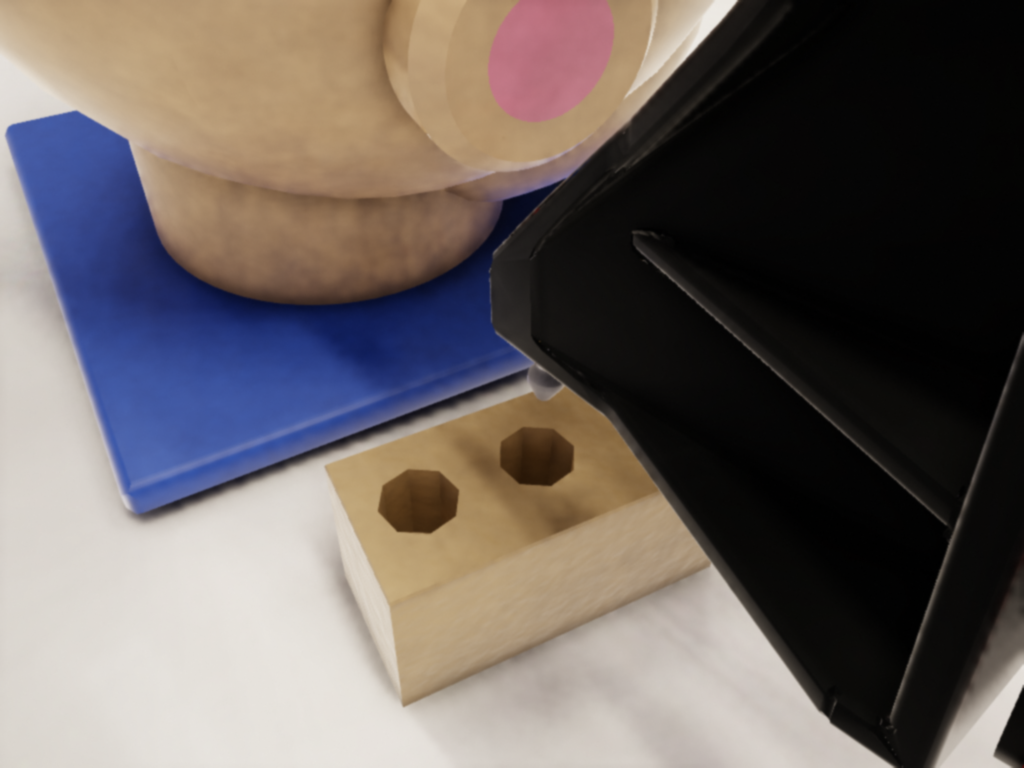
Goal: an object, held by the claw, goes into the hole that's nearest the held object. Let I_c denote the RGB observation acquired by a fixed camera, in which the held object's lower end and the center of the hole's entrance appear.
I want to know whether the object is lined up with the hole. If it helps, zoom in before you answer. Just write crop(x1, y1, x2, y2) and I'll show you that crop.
crop(410, 350, 620, 560)
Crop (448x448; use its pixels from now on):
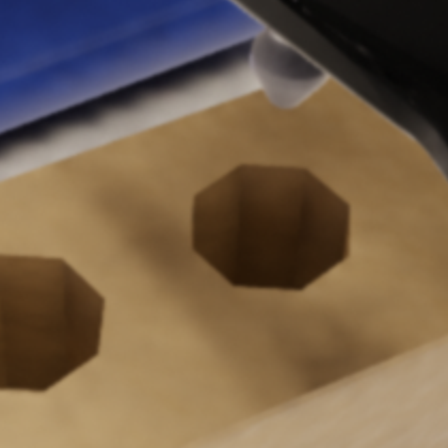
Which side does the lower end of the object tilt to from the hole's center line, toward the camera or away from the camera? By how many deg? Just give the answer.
toward, 5 deg
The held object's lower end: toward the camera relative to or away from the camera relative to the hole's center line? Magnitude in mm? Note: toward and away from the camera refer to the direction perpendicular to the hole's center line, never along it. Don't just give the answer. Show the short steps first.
Lower end at (283, 99), hole at (270, 225)
Gap along the axis ≈ 19.1 mm
Pushed straight in, it lands at (271, 260)
Its miss has a component of 34.6 px toward the camera
Scale that way ≈ 9.48 px/mm
Offset = 34.6 / 9.48 = 3.6 mm
Final answer: toward, 3.6 mm
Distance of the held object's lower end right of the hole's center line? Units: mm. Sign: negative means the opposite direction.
0.3
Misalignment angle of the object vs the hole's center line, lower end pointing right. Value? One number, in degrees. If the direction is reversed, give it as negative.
-5
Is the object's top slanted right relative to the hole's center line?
yes
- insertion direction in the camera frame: [-0.03, 0.69, 0.72]
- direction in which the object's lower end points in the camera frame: [-0.11, 0.74, 0.66]
